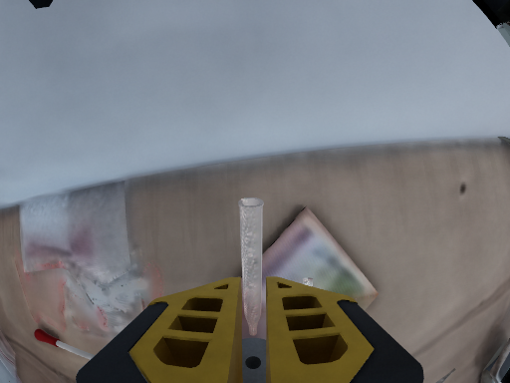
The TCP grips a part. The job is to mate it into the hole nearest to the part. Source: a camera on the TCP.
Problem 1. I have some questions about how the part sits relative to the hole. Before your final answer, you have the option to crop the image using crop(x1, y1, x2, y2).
crop(180, 270, 290, 380)
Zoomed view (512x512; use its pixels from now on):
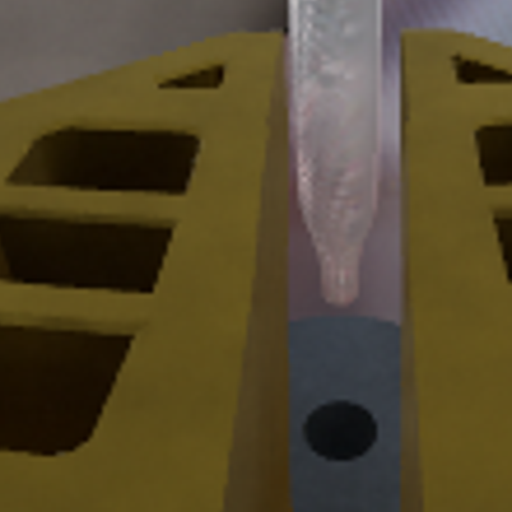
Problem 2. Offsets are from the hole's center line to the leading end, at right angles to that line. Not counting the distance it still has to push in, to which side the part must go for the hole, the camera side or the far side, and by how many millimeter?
To the far side, 2.2 mm.
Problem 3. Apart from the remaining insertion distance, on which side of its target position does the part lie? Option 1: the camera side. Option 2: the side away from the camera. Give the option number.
1
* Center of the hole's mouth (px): (340, 430)
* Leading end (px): (340, 290)
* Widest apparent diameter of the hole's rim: 74 px
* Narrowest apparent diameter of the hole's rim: 59 px
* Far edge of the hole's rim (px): (340, 400)
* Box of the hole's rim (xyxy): [303, 401, 377, 460]
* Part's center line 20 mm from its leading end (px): (337, 153)
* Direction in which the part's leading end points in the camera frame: [0.00, 0.94, 0.35]
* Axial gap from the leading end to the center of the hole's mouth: 33.8 mm
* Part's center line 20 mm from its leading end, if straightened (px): (338, 155)
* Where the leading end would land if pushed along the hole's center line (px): (342, 445)
